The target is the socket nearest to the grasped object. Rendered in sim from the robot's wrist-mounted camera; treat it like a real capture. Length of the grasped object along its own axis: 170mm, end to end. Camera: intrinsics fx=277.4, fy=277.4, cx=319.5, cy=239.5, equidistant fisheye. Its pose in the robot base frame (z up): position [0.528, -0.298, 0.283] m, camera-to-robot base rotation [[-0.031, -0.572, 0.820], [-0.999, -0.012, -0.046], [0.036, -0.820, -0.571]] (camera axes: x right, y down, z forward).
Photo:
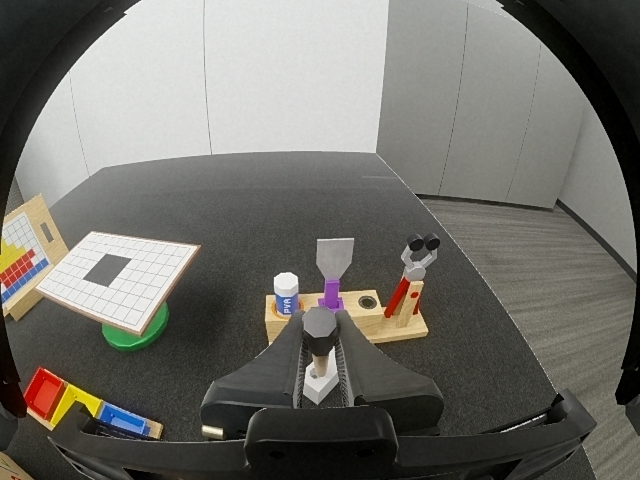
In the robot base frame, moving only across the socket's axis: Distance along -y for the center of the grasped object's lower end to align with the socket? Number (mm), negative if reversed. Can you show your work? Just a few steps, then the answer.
Move right ≈ -4.7 mm, along [-0.09, -1.00, 0.00]
Move farther from the camera ≈ 2.6 mm, along [1.00, -0.09, 0.00]
y: -4.7 × -1.0 + 2.6 × -0.09 = 4.5 mm
Answer: -4.5
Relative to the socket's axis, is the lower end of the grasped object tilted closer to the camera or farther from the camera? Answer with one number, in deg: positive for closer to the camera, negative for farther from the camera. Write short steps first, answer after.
Lower end at (321, 372)
50 mm back along its center line: (320, 365)
If it were straight, that would be at (323, 343)
The difference has a component of 19.0 px closer to the camera
At about 1.04 px/mm, that's 19.0 / 1.04 = 18.3 mm
Its tail end leans asin(18.3 / 50) = 21° that way, so its lower end points farther from the camera
Answer: -21
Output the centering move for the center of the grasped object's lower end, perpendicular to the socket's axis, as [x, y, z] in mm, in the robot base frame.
[3.0, 4.4, 0.0]
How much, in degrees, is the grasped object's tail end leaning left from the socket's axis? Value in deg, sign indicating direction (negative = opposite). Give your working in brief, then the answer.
Lower end at (321, 372)
50 mm back along its center line: (320, 365)
If it were straight, that would be at (323, 343)
The difference has a component of 1.2 px left
At about 1.25 px/mm, that's 1.2 / 1.25 = 1.0 mm
Its tail end leans asin(1.0 / 50) = 1° that way, so its lower end points right
Answer: +1
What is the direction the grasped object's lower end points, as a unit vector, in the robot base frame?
[0.36, -0.05, -0.93]
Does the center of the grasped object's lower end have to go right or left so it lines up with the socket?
Left
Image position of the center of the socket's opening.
(316, 373)
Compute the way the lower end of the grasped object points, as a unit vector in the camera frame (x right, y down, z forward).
[0.01, 0.56, 0.83]
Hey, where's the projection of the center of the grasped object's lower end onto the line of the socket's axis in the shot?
(316, 369)
